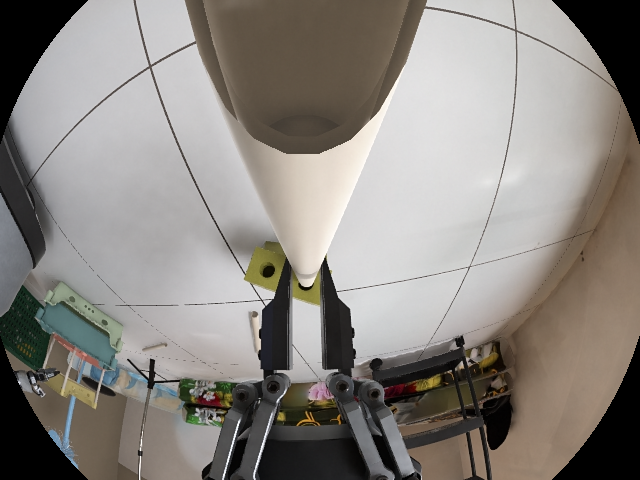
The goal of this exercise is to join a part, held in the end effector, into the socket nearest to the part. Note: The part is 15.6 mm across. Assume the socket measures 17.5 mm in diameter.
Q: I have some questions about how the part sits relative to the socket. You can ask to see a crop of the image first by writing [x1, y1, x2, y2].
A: [240, 230, 340, 330]
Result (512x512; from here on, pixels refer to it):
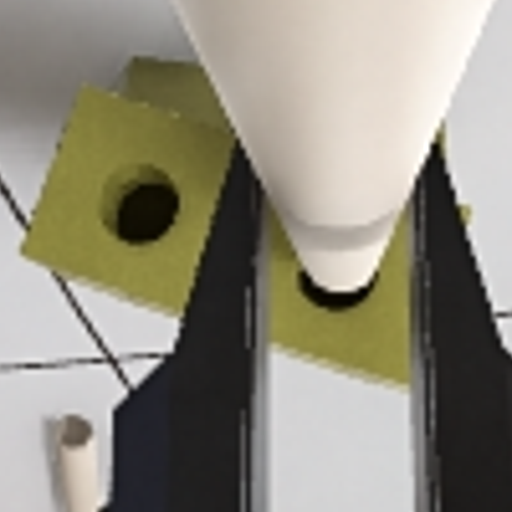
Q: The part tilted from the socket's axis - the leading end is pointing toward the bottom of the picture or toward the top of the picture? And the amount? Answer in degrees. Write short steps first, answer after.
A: Leading end at (340, 254)
50 mm back along its center line: (340, 231)
If it were straight, that would be at (340, 210)
The difference has a component of 20.8 px toward the bottom of the picture
At about 5.97 px/mm, that's 20.8 / 5.97 = 3.5 mm
Its rear end leans asin(3.5 / 50) = 4° that way, so its leading end points toward the top of the picture
Answer: 4° up
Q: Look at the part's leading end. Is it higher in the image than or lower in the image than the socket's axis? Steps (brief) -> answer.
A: Leading end at (340, 254), socket at (336, 268)
Gap along the axis ≈ 2.7 mm
Pushed straight in, it lands at (340, 256)
Its miss has a component of 12.6 px toward the top of the picture
Scale that way ≈ 4.73 px/mm
Offset = 12.6 / 4.73 = 2.7 mm
Answer: Higher
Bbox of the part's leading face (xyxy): [302, 216, 378, 292]
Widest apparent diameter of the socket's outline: 85 px
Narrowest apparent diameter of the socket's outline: 83 px
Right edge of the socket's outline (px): (378, 269)
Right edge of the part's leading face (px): (379, 254)
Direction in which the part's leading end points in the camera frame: [-0.06, 0.24, 0.97]
